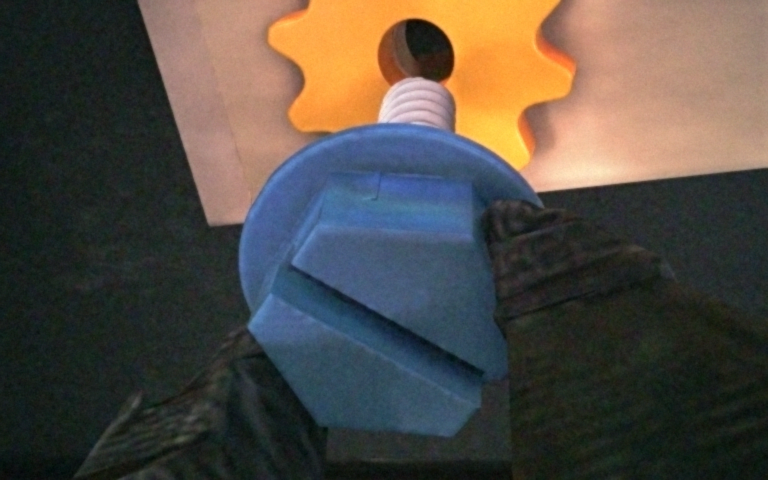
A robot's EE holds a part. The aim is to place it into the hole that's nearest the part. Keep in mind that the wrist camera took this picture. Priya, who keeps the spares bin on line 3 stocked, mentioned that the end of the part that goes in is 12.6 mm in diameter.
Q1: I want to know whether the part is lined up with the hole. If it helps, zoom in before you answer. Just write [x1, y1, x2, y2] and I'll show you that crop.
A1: [230, 0, 540, 310]
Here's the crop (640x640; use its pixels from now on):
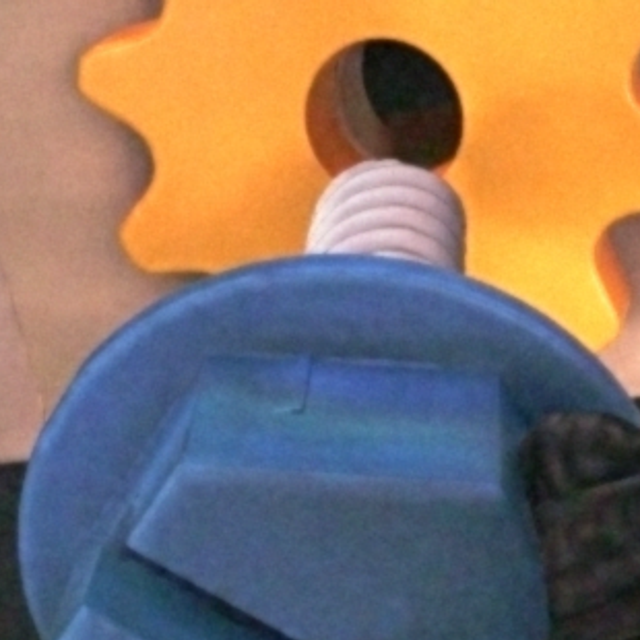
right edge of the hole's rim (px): [463, 126]
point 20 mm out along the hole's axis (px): [323, 185]
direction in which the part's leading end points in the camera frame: [0.08, -0.50, 0.86]
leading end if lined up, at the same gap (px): [332, 176]
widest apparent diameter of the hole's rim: 164 px
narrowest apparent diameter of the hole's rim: 154 px
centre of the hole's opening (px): [383, 121]

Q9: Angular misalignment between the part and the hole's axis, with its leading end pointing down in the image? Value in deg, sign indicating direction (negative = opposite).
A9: -4

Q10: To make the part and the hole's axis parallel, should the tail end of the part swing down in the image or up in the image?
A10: up
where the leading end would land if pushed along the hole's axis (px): [427, 169]

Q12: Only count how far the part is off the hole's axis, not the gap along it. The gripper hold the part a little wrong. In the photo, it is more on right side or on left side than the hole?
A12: Right side

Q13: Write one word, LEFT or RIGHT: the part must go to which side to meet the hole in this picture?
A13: LEFT
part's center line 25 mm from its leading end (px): [362, 378]

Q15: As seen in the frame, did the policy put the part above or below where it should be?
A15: Below

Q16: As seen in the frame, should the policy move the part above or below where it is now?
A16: Above
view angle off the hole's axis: 18 degrees

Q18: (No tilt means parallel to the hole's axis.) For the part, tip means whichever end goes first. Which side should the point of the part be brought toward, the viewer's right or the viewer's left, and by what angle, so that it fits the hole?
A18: The viewer's right, 10°

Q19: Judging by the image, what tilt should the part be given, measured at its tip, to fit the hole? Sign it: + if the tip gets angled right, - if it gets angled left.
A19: 10°
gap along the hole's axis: 1.74 cm
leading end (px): [381, 230]
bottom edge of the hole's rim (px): [381, 199]
